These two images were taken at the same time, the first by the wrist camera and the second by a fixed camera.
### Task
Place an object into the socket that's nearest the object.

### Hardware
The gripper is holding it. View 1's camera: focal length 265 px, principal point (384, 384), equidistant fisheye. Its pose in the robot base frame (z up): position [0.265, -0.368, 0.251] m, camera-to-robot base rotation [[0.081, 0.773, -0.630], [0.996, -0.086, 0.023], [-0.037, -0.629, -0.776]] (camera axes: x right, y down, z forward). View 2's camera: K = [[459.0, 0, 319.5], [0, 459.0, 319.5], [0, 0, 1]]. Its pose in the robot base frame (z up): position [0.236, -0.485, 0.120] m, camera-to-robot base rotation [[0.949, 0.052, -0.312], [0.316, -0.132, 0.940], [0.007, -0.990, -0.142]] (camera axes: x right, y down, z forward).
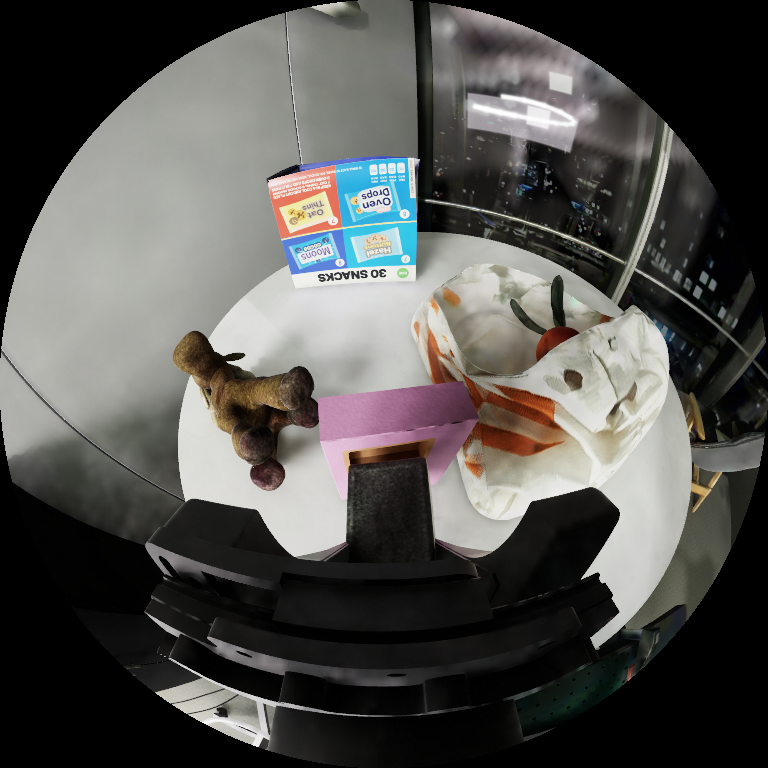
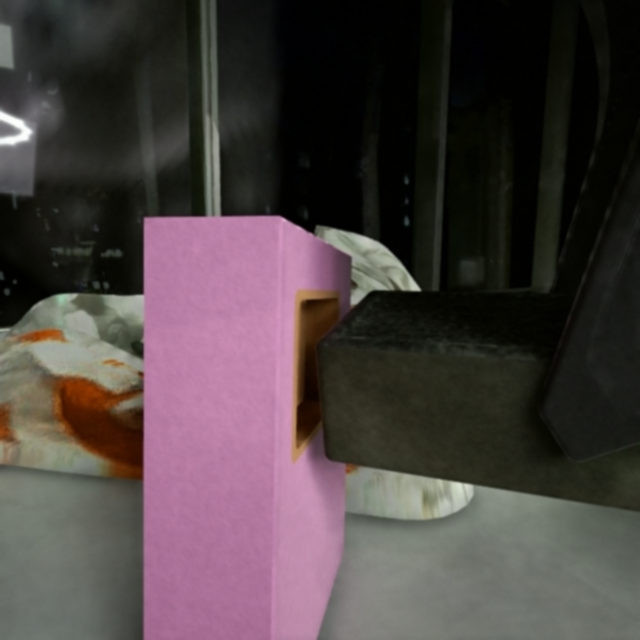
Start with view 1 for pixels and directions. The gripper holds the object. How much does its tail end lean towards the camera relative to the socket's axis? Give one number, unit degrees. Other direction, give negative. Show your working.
If it were straight, the object would be seen about 70° from end-on
It's seen about 68° from end-on
Its tail end leans 70 - 68 = 2° nearer to the camera, so its leading end points further from the camera
Final answer: 2
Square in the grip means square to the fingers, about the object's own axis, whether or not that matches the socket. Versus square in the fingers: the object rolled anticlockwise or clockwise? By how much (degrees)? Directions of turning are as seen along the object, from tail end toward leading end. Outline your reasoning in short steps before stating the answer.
Across its leading end, its midline runs from (355, 472) to (427, 464)
Square in the fingers, that would run from (354, 470) to (427, 467)
So it's rolled about 11° anticlockwise
Final answer: 11° anticlockwise
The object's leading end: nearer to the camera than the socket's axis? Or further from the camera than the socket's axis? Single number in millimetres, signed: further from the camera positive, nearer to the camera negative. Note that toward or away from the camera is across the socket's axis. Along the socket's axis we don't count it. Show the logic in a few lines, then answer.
View 1: leading end at (390, 469), socket at (388, 458)
View 2: leading end at (348, 365), socket at (321, 361)
Let g be the gap along the axis, d the offset away from view 1's camera, and s the offset to the right in view 1
s ≈ -0.1 mm
In view 1 it looks 7.4 mm out along the axis: 0.92 g + 0.39 d = 7.4
In view 2 it looks 0.7 mm across the axis (down is positive): 0.96 d - 0.29 s = 0.7
Solving: g = 7.7 mm, d = 0.7 mm
Final answer: 0.7
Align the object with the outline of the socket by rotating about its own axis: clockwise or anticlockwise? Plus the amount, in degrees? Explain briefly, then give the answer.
Across its leading end, its midline runs from (355, 472) to (427, 464)
Matched to the socket, that would run from (354, 469) to (427, 468)
So it's rolled about 15° anticlockwise
Final answer: 15° clockwise
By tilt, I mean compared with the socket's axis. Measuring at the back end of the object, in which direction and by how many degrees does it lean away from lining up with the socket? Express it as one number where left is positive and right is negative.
+9°
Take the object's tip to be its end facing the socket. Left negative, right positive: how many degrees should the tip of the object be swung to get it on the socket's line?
-9°
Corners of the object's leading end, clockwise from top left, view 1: (347, 463), (425, 455), (429, 473), (362, 480)
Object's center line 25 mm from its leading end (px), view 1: (392, 506)
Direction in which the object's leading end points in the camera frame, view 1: [-0.02, -0.76, 0.64]
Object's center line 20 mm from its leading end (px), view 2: (420, 370)
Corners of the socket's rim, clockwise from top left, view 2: (298, 299), (338, 297), (335, 401), (295, 452)
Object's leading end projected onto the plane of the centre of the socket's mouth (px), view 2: (320, 363)
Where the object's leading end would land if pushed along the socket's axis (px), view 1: (388, 458)
